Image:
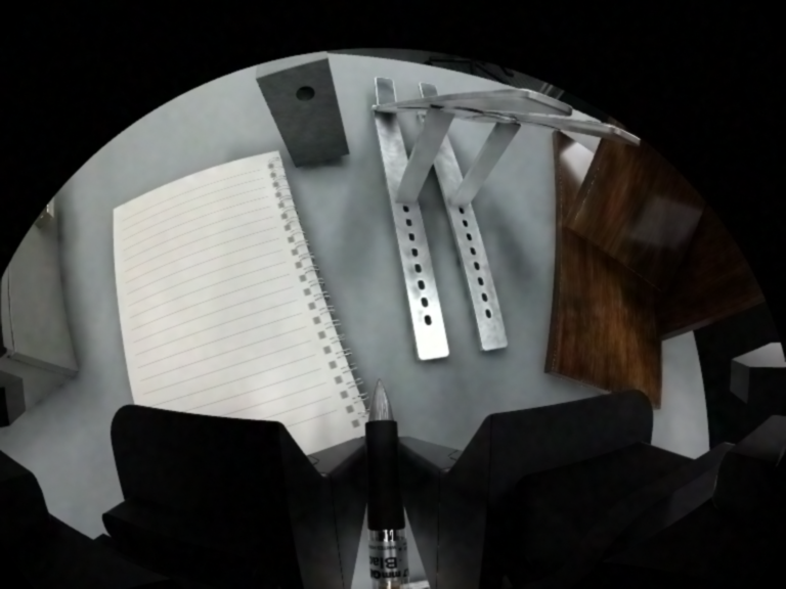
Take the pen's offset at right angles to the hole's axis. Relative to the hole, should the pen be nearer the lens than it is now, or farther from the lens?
Farther

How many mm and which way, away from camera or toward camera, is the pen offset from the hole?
1.5 mm toward the camera.

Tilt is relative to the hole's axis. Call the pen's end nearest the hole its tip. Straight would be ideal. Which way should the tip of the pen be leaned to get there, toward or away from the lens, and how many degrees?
Toward the lens, 18°

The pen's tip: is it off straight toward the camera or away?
Away, by 18°.

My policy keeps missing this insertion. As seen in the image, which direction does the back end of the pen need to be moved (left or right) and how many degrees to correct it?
Right, 11 degrees

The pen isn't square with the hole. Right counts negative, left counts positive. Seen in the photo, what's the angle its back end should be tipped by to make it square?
-11°

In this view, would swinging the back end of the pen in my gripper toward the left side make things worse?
Yes

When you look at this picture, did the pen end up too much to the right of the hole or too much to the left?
right

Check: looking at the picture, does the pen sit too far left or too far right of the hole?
Too far right

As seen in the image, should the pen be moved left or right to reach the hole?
Left
